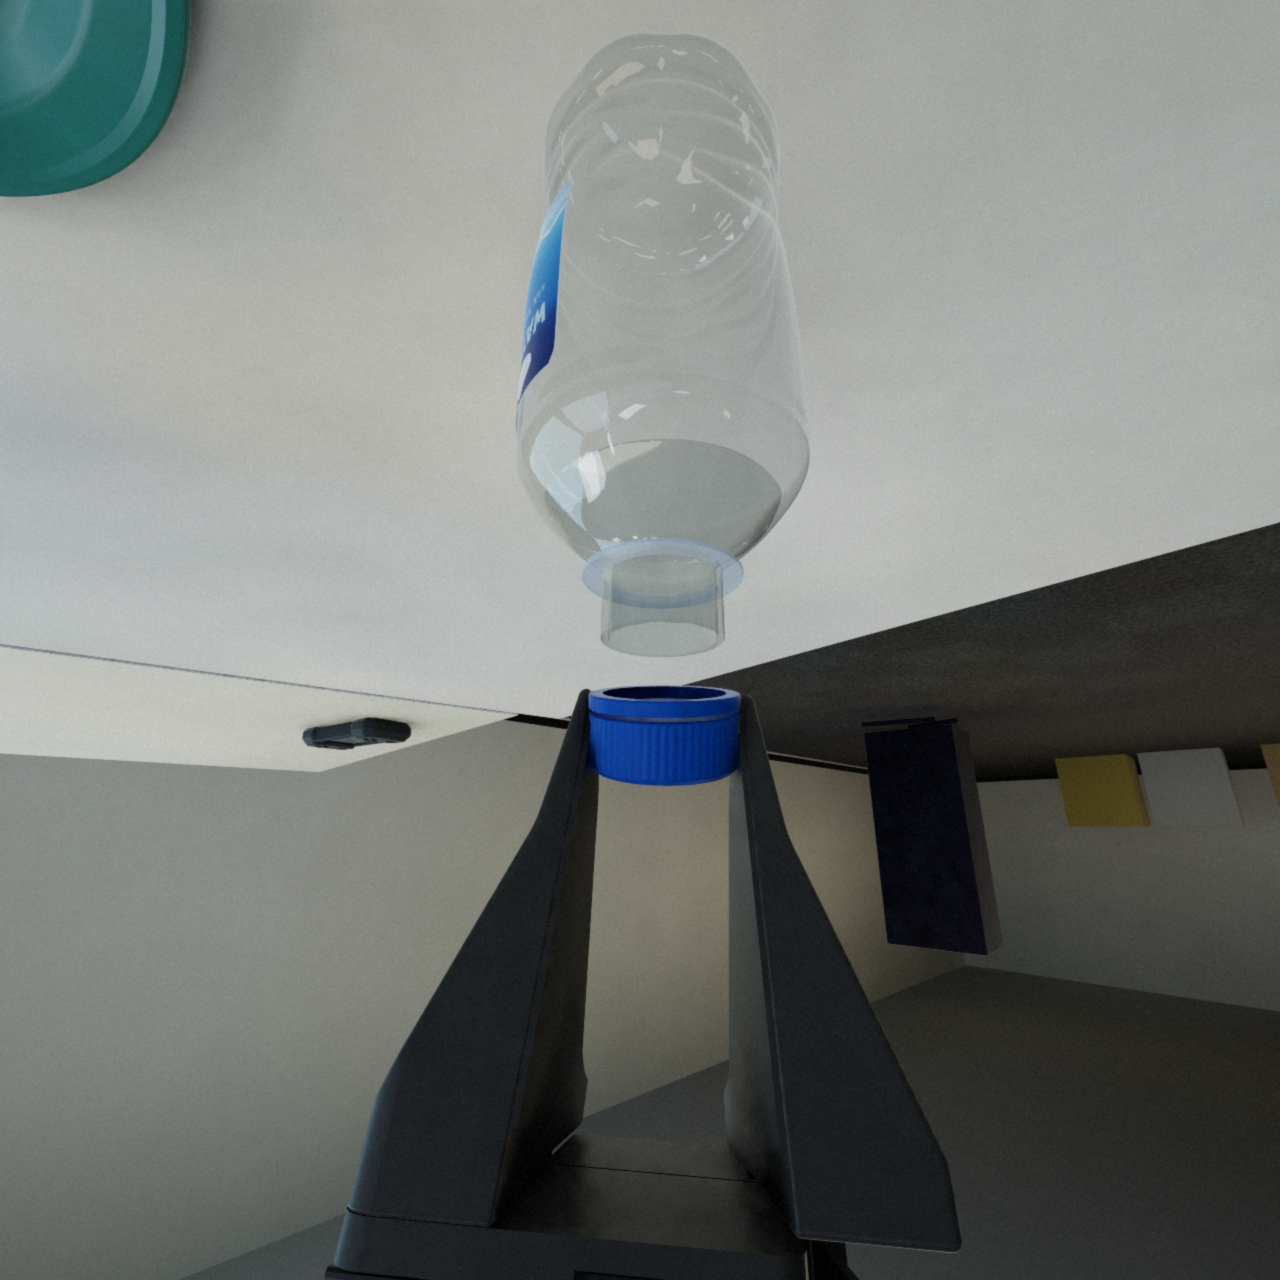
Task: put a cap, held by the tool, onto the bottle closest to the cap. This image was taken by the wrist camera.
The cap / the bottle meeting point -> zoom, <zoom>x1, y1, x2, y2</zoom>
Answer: <zoom>550, 520, 820, 790</zoom>
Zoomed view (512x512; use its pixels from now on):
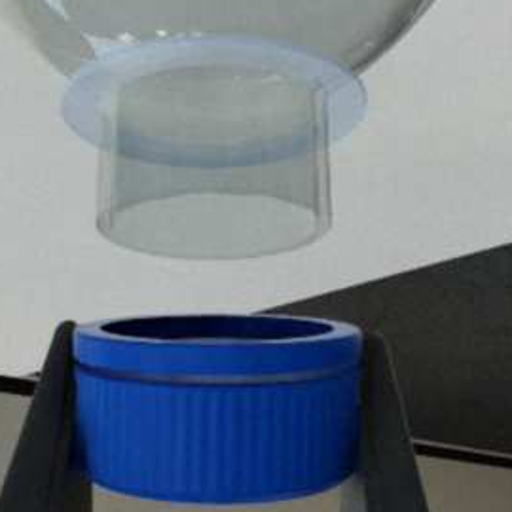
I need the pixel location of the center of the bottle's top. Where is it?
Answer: [213, 227]
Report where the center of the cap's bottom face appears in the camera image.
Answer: [216, 326]
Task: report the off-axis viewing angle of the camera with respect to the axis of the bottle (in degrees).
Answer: 72
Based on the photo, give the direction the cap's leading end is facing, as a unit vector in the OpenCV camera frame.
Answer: [0.00, -1.00, -0.02]
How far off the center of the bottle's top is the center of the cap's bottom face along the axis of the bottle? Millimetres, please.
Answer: 8.6 mm
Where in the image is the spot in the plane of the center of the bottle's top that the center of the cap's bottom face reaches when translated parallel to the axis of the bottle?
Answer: [215, 249]
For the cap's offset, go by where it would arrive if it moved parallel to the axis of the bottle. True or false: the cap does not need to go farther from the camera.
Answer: True
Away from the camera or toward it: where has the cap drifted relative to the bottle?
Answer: Away from it
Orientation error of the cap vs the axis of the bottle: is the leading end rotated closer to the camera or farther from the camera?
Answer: closer
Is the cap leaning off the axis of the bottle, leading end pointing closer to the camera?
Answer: yes
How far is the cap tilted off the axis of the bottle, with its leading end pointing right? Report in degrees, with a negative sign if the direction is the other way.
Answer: 0
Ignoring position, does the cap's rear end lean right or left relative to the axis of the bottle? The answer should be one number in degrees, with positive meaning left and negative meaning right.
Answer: 0
